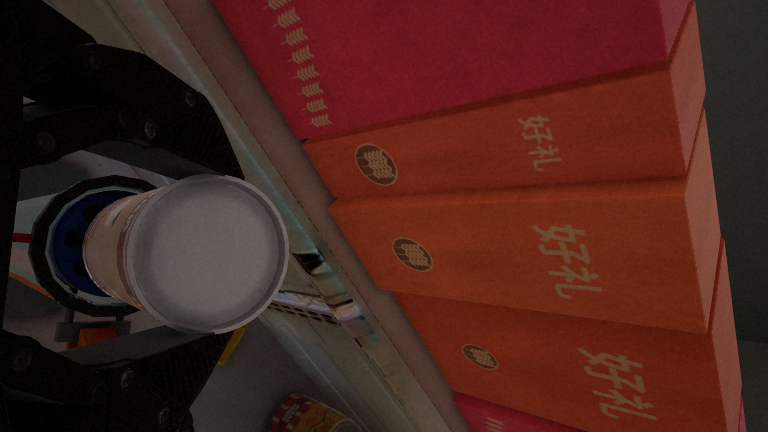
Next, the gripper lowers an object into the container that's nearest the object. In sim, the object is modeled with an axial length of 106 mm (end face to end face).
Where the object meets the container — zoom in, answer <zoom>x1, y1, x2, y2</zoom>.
<zoom>0, 50, 360, 410</zoom>
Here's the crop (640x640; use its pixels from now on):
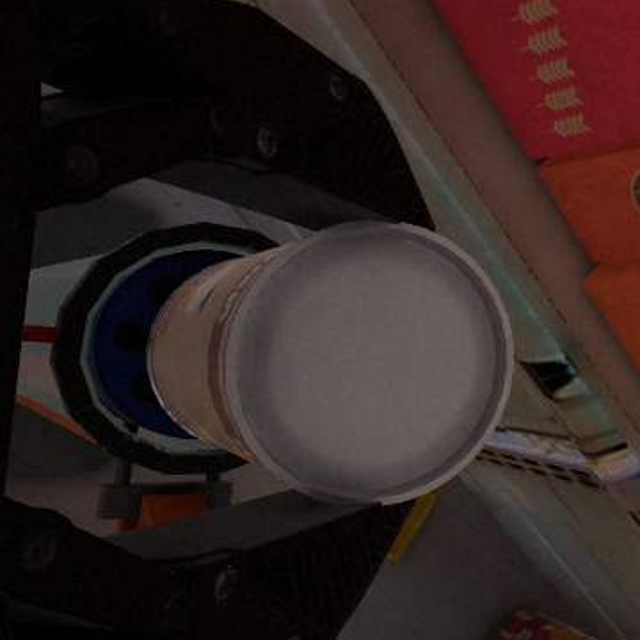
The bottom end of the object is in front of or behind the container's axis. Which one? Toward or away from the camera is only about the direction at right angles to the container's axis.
behind
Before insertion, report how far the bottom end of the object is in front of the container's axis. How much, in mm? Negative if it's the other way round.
-12.0
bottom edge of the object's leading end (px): [245, 450]
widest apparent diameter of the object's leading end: 214 px
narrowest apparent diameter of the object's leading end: 192 px
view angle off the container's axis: 16°
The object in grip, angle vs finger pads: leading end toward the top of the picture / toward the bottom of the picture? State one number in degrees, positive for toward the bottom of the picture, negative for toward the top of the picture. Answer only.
0
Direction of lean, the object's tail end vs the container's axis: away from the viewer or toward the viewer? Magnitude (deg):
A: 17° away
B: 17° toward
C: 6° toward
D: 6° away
C
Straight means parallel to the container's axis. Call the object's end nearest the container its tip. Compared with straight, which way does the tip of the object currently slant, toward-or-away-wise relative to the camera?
Away from the camera
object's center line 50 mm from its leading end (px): [309, 356]
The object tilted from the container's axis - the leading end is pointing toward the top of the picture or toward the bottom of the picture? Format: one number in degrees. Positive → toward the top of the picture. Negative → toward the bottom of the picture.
0
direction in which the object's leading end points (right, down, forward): [-0.66, 0.04, 0.75]
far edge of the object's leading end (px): [359, 362]
